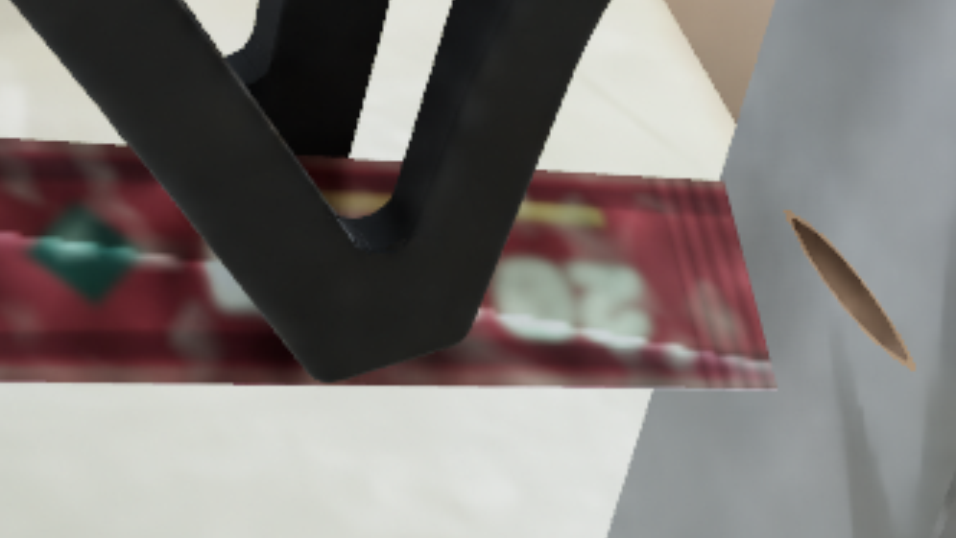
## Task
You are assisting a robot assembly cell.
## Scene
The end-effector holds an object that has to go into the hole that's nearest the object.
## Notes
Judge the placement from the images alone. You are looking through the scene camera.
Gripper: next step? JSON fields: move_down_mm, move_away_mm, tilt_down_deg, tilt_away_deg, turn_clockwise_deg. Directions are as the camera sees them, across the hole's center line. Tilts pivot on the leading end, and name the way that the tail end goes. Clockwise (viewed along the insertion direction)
{"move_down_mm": 0.2, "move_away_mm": -0.1, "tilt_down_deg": 1, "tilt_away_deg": 0, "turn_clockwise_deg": 0}

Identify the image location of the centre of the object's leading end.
[753, 283]

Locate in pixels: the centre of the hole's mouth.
[848, 287]

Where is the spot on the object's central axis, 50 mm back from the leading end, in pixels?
[268, 266]

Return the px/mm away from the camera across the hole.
5.3

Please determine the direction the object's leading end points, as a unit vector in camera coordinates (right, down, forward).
[0.85, 0.01, 0.53]

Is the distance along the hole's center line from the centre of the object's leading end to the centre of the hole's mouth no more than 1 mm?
no

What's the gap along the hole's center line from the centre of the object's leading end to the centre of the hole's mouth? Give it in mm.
10.7 mm

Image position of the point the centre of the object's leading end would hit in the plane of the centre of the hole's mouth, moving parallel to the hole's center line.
[848, 286]

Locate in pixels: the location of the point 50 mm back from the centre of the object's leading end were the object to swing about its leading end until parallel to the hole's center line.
[267, 272]
